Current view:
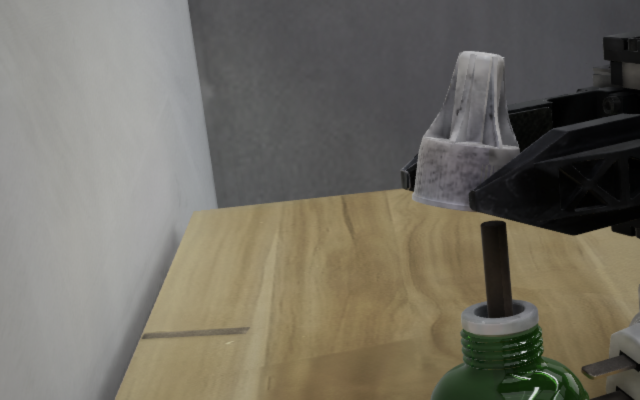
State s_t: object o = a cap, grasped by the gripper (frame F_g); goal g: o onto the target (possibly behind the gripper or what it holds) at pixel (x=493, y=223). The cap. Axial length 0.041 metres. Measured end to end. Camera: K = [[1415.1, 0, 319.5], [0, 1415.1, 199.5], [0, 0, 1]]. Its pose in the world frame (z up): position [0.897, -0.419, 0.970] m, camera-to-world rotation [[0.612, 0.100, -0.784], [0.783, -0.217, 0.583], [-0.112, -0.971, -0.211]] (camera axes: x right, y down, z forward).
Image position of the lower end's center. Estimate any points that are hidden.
x=463, y=204

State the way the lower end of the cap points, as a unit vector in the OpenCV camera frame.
[-0.11, 0.99, 0.12]

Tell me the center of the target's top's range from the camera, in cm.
38.7 cm

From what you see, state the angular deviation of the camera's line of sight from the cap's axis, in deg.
83°

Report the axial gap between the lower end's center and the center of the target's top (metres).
0.0064 m

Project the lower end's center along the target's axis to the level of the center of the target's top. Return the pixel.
x=465, y=227

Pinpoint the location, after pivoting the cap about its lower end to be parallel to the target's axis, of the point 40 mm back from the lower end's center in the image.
x=449, y=57

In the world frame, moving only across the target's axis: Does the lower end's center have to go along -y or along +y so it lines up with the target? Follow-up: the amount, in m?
+y, 0.0071 m

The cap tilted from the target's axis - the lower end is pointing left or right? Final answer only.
left

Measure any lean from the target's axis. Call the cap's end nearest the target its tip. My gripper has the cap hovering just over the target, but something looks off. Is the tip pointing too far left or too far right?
Too far left.

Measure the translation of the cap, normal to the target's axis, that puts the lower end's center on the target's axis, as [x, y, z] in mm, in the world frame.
[3.3, 7.1, 0.0]

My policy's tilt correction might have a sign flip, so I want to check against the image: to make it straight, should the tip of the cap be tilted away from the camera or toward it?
The tip should be tilted away from the camera.

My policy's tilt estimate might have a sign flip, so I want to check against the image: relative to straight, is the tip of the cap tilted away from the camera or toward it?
The tip is tilted toward the camera.

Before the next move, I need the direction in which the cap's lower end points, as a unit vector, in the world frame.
[-0.06, -0.23, -0.97]

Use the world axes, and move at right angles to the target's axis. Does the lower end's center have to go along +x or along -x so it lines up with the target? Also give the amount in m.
+x, 0.0033 m

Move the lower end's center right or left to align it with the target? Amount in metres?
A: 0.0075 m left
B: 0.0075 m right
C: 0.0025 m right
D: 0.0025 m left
B

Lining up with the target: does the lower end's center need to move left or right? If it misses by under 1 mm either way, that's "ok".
right
